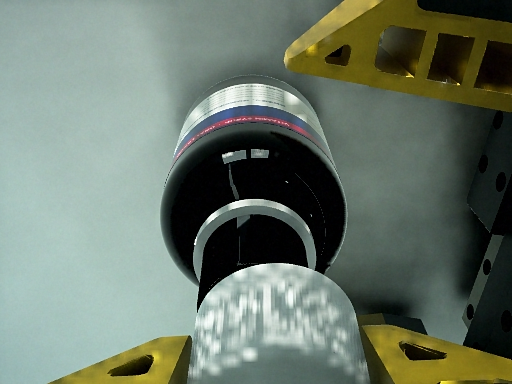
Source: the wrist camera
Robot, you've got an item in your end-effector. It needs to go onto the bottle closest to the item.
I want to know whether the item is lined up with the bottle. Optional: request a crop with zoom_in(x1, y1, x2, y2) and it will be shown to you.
zoom_in(140, 114, 410, 384)
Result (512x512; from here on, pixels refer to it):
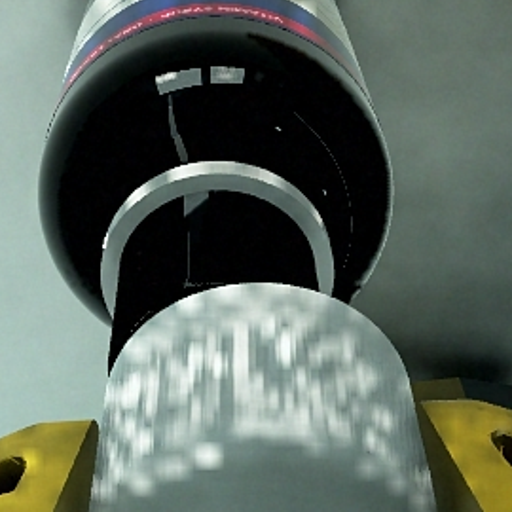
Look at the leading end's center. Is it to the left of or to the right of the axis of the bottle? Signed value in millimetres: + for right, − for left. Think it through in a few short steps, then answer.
Leading end at (257, 409), bottle at (219, 369)
Gap along the axis ≈ 14.1 mm
Pushed straight on, it lands at (251, 320)
Its miss has a component of 33.9 px right
Scale that way ≈ 9.76 px/mm
Offset = 33.9 / 9.76 = 3.5 mm
=> 3.5
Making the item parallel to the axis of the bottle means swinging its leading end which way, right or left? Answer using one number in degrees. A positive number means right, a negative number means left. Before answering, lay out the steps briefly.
Leading end at (257, 409)
10 mm back along its center line: (260, 489)
If it were straight, that would be at (263, 487)
The difference has a component of 2.8 px left
At about 12.24 px/mm, that's 2.8 / 12.24 = 0.2 mm
Its back end leans asin(0.2 / 10) = 1° that way, so its leading end points right
=> -1
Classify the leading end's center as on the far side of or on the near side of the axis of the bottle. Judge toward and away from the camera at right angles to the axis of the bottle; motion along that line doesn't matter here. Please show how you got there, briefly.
Leading end at (257, 409), bottle at (219, 369)
Gap along the axis ≈ 14.1 mm
Pushed straight on, it lands at (251, 320)
Its miss has a component of 47.4 px to the near side
Scale that way ≈ 8.09 px/mm
Offset = 47.4 / 8.09 = 5.9 mm
=> Near side
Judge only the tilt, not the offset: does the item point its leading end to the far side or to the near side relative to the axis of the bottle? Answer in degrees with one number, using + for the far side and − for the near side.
-1
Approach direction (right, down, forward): [-0.02, -0.42, 0.91]
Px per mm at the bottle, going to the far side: 7.9
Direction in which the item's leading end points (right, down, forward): [0.01, -0.44, 0.90]
